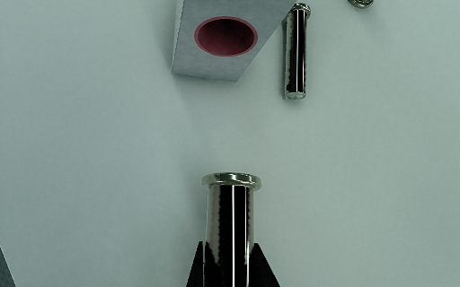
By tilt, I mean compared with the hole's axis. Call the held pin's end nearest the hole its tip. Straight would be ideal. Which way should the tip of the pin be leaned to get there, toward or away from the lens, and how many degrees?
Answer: Toward the lens, 7.3°

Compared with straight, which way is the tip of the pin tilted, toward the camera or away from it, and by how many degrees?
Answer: Away from the camera, 7.3°

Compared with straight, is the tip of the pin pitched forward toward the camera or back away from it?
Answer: The tip is pitched back away from the camera.

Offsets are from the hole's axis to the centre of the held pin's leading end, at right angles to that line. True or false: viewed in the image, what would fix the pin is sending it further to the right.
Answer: False

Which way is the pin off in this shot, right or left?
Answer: It's off to the right.

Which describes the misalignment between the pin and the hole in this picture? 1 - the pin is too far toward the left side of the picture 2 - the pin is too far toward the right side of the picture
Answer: 2

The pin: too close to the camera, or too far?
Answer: Too far
